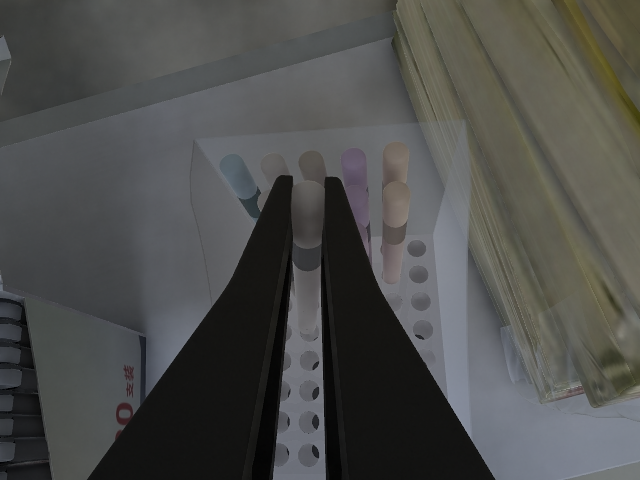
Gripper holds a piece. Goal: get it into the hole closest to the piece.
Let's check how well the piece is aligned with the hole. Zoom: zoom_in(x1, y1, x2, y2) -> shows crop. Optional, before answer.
zoom_in(250, 270, 350, 370)
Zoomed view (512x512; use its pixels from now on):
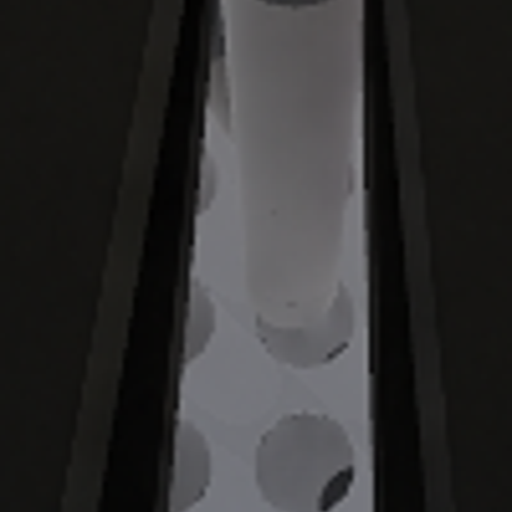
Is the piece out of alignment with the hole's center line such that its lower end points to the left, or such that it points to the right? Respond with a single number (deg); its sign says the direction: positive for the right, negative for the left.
-9
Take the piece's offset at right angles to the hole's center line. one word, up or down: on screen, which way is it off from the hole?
up
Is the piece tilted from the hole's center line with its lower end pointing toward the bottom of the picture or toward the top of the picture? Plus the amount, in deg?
down, 1°
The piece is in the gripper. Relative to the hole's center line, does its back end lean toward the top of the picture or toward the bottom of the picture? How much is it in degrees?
up, 1°
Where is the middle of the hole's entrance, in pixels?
(305, 316)
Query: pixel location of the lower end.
(291, 286)
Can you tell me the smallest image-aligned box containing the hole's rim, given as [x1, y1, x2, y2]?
[255, 266, 355, 367]
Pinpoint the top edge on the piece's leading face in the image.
(291, 240)
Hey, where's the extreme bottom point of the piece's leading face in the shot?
(290, 332)
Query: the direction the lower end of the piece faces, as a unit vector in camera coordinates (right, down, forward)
[-0.03, 0.37, 0.93]
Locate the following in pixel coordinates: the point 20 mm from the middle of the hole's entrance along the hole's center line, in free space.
(271, 277)
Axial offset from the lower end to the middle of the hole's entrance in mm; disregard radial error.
Can't tell exactly when looking along the axis: about 2 to 26 mm. A look from the side would help.
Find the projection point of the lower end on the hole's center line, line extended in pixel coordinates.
(293, 303)
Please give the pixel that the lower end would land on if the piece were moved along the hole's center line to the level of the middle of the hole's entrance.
(303, 300)
